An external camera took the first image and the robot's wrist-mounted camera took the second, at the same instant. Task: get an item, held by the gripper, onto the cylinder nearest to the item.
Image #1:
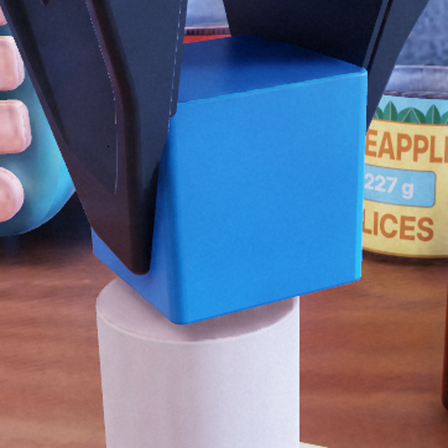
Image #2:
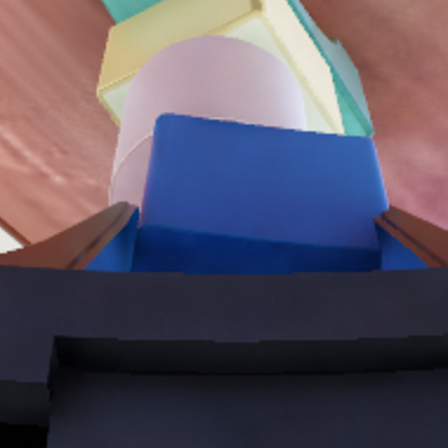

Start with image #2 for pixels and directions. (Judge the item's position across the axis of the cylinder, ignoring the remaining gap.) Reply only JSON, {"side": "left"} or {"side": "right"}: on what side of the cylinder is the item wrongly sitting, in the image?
{"side": "right"}
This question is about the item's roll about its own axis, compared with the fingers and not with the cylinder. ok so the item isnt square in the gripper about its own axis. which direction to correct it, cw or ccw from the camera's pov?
ccw
